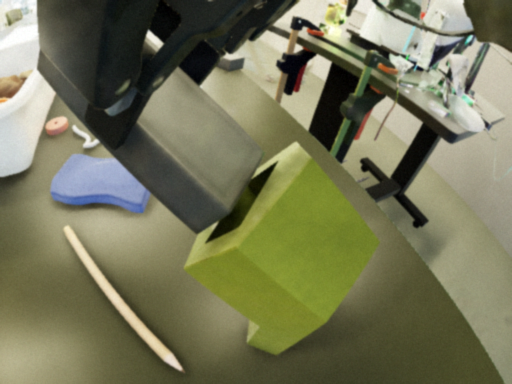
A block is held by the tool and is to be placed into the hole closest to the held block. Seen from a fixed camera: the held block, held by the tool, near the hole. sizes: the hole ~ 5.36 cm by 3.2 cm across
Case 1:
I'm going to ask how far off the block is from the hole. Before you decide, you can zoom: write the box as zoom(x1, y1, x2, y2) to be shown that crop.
zoom(70, 60, 330, 320)
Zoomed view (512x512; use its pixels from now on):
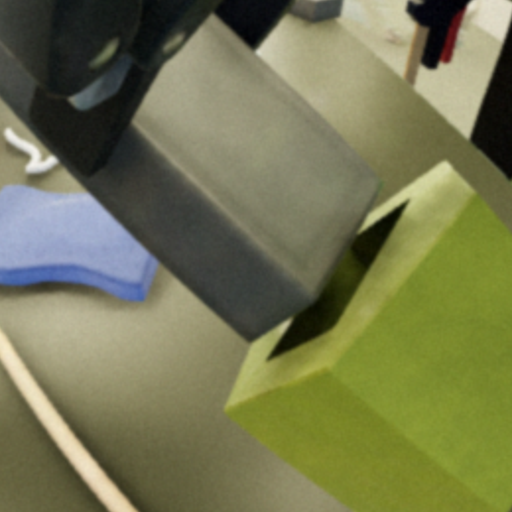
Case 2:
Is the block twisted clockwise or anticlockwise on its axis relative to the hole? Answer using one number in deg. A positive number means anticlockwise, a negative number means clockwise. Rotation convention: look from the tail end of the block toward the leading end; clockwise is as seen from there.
3
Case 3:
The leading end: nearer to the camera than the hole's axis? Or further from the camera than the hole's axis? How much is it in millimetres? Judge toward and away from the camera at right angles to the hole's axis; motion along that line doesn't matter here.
Unclear from this view: somewhere between 10 mm nearer and 0 mm. I'd look again from closer, or from another side.
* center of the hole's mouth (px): (340, 276)
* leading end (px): (323, 261)
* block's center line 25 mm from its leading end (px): (252, 193)
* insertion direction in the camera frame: [0.69, 0.69, 0.23]
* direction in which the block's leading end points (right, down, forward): [0.69, 0.68, 0.25]
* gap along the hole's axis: 7 mm
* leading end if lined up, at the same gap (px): (323, 259)
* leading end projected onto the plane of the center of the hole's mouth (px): (341, 279)
